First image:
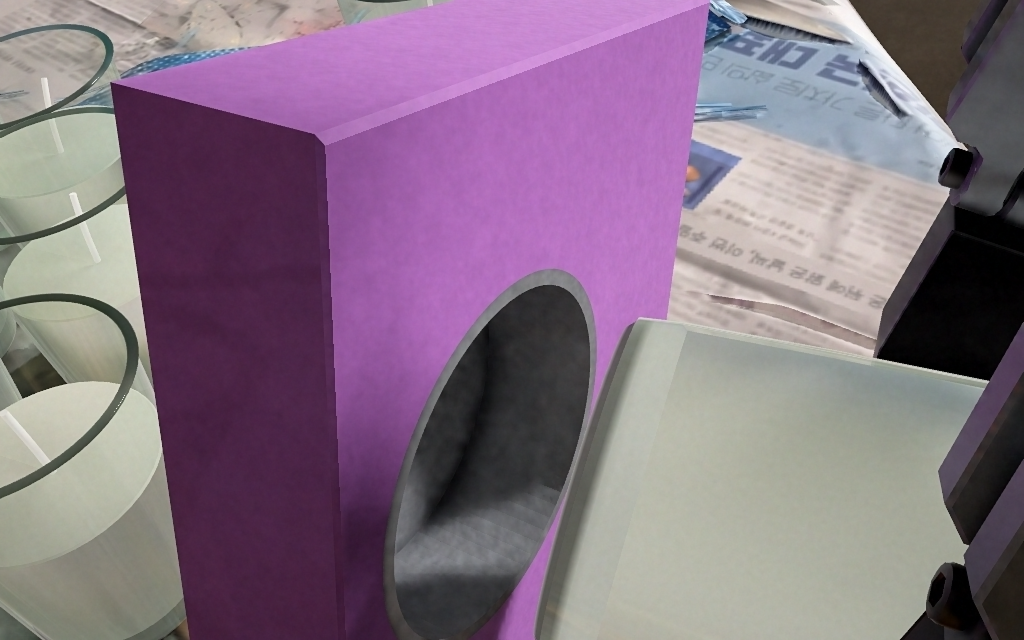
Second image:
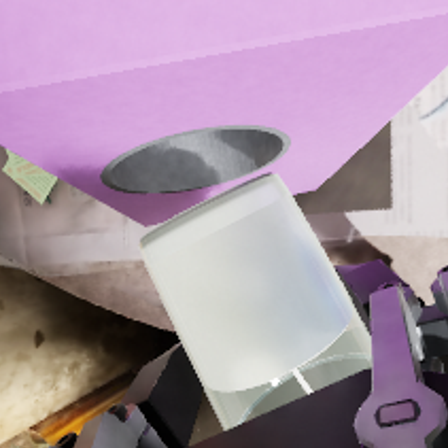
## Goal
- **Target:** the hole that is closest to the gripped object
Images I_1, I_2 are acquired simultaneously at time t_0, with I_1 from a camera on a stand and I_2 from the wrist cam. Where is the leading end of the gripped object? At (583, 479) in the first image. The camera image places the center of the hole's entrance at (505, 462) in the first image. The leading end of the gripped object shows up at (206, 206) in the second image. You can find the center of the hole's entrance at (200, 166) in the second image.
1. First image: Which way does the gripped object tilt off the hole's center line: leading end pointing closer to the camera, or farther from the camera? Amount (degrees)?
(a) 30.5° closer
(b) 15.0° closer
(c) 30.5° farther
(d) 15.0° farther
b

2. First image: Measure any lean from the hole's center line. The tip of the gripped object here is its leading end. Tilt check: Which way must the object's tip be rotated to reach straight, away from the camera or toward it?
The tip must be rotated 15.0° away from the camera.

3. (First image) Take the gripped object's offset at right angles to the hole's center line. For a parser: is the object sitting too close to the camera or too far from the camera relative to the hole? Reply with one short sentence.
It is too close to the camera.

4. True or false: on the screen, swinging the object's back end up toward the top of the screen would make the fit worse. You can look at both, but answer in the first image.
True

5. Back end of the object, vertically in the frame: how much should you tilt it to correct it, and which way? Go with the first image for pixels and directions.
3.9°, down
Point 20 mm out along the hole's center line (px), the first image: (616, 506)
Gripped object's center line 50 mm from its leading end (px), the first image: (913, 583)
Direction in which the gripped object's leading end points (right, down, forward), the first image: [-0.94, -0.27, 0.18]
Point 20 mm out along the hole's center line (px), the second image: (213, 222)
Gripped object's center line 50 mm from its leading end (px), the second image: (271, 329)
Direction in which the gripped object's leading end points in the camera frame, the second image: [-0.45, -0.87, -0.21]
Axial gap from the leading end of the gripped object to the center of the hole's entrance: 15 mm
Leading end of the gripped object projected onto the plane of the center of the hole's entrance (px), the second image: (196, 163)
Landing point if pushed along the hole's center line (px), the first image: (503, 447)
